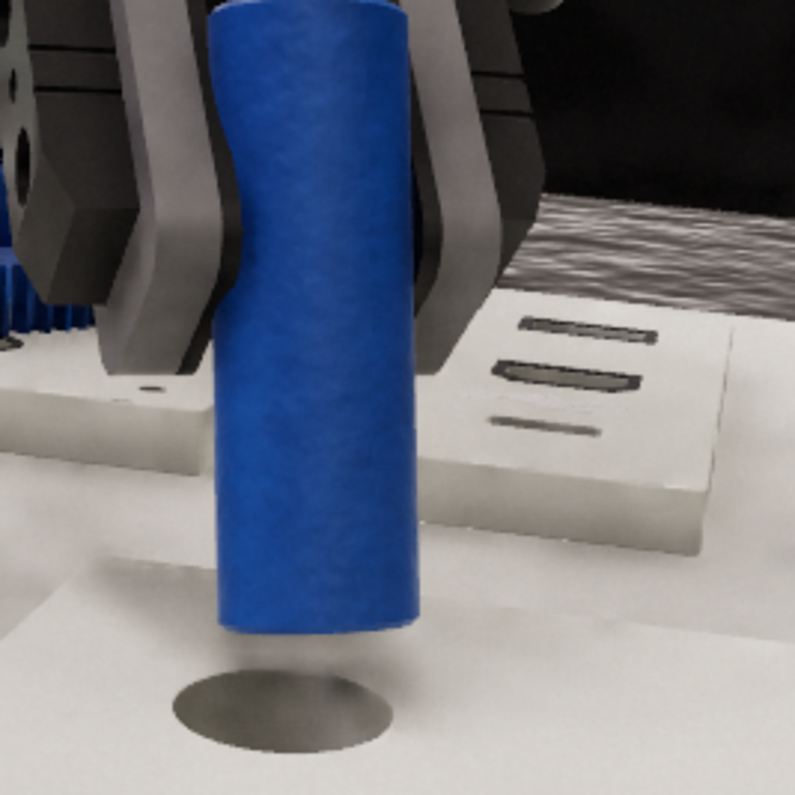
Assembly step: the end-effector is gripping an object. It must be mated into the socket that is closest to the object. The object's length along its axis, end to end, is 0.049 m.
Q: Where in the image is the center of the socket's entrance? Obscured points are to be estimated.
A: [283, 707]

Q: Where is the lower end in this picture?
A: [319, 625]

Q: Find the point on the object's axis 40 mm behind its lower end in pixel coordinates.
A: [310, 119]

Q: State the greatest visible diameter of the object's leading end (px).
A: 203 px

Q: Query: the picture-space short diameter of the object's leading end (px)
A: 18 px

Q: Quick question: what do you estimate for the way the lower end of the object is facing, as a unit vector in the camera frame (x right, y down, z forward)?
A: [0.02, 1.00, -0.05]

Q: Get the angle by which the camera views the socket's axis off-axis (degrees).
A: 68°

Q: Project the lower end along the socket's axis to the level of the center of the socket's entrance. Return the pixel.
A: [313, 697]

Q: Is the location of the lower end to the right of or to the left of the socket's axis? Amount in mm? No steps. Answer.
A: right, 2.3 mm

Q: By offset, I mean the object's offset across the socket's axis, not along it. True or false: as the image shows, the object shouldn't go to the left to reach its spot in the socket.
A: False

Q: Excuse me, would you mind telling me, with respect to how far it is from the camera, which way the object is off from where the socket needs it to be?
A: Too far from the camera

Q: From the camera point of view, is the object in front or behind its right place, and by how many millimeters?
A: Behind, 2.3 mm

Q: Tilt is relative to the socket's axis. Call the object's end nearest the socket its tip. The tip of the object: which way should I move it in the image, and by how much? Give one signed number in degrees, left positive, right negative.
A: 5°

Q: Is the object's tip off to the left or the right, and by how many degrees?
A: The right, 5°

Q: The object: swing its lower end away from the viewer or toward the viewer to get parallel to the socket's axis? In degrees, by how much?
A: away, 15°
